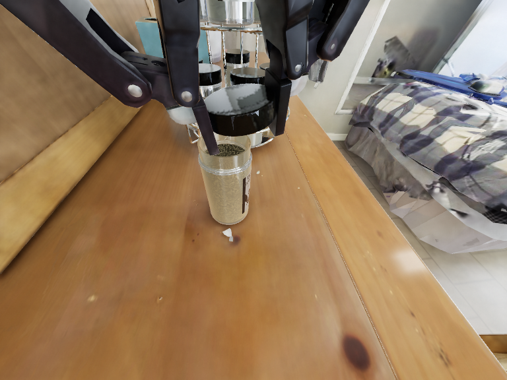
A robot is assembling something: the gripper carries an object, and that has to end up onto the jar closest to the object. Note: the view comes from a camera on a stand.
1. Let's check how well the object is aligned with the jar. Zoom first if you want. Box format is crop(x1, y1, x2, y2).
crop(180, 60, 320, 200)
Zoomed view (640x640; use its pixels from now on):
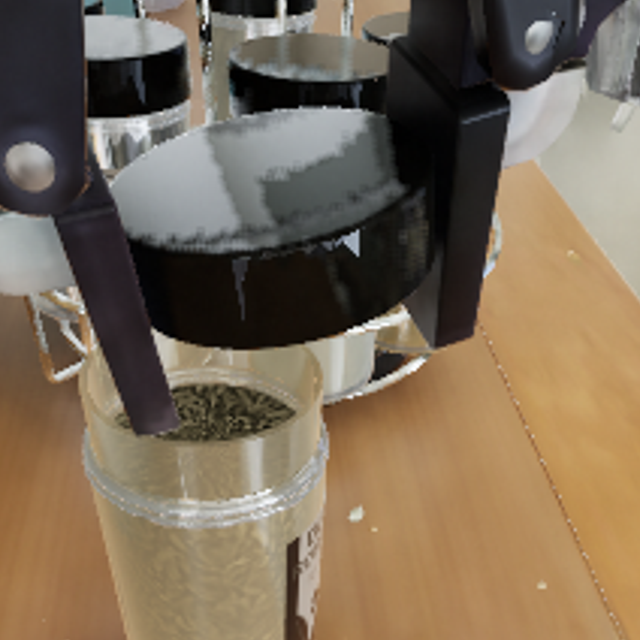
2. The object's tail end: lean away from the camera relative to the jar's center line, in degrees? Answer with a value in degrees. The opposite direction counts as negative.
-1
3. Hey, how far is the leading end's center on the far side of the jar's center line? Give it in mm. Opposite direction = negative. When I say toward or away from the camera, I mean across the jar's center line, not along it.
-1.6
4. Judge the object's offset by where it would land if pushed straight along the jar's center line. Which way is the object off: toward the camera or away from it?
Toward the camera, 1.6 mm.
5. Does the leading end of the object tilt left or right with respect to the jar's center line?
right
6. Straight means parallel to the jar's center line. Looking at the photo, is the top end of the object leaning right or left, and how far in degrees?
Left, 11°
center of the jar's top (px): (203, 373)
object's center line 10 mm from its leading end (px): (268, 190)
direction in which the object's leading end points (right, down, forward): [0.12, 0.63, 0.77]
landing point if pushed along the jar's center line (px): (279, 378)
